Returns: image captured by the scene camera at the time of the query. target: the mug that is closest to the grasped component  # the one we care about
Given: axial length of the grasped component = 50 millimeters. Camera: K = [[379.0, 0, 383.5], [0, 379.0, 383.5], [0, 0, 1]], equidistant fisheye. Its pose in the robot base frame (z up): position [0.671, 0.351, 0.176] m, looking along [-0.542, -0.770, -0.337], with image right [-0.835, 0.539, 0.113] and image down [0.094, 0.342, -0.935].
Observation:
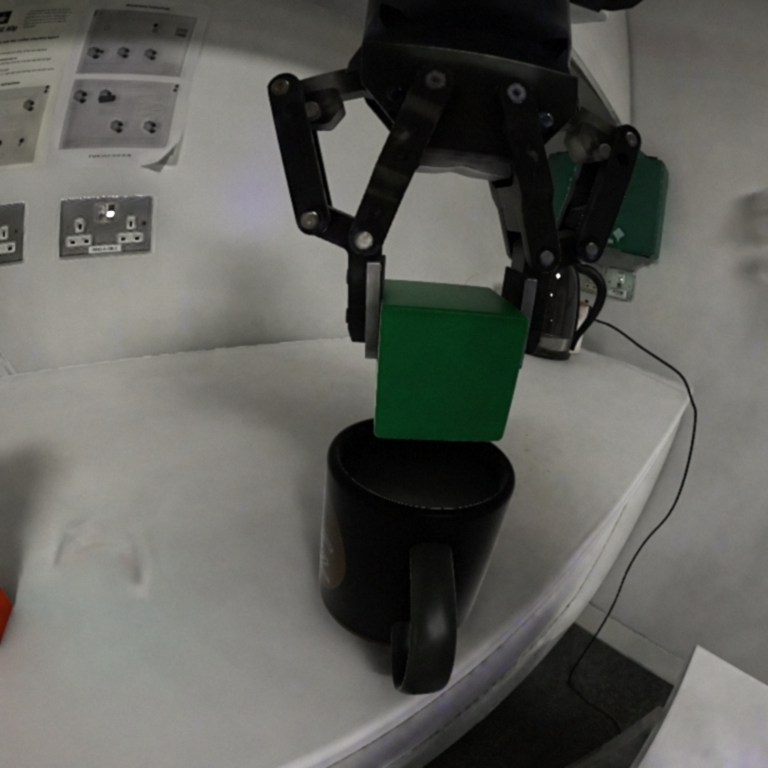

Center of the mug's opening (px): (423, 454)
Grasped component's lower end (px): (432, 409)
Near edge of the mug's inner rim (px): (413, 505)
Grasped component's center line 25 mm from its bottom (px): (439, 354)
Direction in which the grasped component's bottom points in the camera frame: [-0.06, 0.90, 0.44]
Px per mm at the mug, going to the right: 2.2
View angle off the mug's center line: 61 degrees
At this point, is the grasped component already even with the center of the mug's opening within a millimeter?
No
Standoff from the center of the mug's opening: 23 mm
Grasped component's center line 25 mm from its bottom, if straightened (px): (441, 353)
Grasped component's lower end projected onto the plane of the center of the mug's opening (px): (423, 455)
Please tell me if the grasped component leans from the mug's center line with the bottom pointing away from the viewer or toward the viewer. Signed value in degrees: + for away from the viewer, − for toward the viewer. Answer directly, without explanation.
7
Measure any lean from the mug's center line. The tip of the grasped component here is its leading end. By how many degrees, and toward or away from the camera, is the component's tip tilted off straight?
7 degrees, away from the camera.
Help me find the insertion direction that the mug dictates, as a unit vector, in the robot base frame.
[0.00, 0.00, -1.00]
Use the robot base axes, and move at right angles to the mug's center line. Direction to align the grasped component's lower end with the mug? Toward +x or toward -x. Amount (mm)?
0 mm
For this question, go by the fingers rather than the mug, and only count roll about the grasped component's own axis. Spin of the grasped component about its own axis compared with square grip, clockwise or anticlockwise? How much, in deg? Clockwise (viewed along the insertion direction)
1 degree anticlockwise
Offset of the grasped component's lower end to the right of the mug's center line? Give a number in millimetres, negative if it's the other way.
0
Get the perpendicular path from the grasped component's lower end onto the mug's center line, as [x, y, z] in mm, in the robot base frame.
[-0.2, -0.3, 0.0]
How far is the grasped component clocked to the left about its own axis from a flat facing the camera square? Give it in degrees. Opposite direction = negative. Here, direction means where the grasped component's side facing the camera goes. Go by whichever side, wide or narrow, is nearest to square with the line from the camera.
-11
